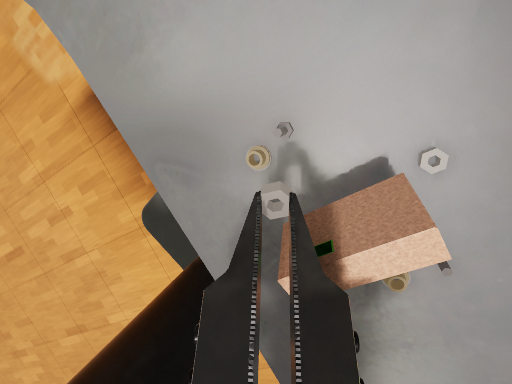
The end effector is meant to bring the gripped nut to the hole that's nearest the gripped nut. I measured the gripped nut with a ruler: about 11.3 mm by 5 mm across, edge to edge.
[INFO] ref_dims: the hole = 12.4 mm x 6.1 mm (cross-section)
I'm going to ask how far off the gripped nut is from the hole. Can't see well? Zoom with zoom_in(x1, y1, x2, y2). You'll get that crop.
zoom_in(240, 150, 380, 290)
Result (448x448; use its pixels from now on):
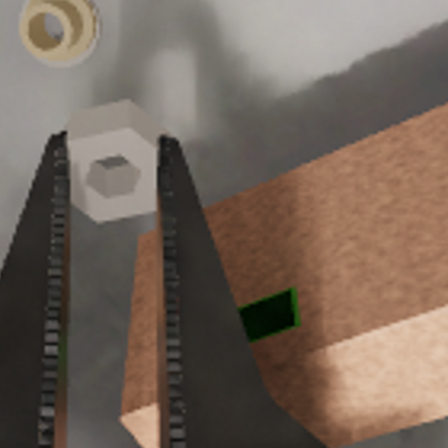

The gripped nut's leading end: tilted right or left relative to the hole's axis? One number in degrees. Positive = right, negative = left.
14

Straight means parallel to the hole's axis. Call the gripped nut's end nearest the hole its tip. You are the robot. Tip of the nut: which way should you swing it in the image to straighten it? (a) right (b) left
b

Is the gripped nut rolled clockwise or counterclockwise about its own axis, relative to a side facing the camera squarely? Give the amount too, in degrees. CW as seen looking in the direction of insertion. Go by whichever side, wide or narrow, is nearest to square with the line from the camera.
Clockwise, 29°

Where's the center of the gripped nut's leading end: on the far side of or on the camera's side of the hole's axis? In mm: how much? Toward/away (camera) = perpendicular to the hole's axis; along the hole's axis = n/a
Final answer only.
Camera's side, 3 mm

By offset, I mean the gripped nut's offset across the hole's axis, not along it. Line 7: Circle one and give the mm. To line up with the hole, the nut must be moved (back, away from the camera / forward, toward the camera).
Back, away from the camera, 3 mm

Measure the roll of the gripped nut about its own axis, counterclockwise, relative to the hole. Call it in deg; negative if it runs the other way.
1

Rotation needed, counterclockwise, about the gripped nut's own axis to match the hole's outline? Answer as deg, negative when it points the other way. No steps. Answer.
-1
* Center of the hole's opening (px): (245, 324)
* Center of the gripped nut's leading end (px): (156, 195)
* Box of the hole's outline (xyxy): [200, 289, 295, 358]
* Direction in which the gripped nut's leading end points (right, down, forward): [0.74, 0.57, 0.36]
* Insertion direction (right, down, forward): [0.56, 0.74, 0.38]
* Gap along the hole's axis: 23 mm
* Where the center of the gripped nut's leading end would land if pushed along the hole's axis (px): (258, 336)
